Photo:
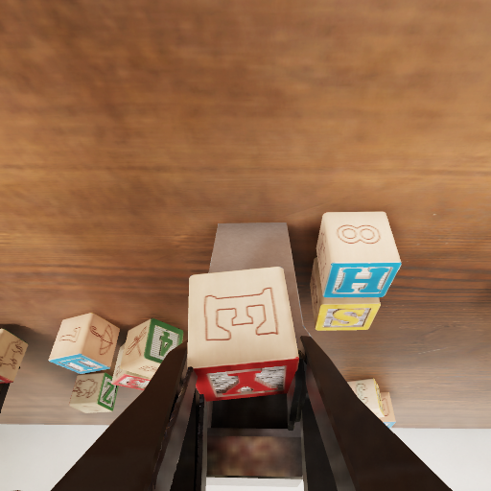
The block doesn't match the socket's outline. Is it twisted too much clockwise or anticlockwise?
anticlockwise
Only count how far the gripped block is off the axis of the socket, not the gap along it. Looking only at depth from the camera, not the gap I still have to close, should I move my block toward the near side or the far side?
Toward the near side.
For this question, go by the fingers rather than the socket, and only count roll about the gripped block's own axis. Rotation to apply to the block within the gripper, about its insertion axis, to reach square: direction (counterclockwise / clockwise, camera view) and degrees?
clockwise, 6°
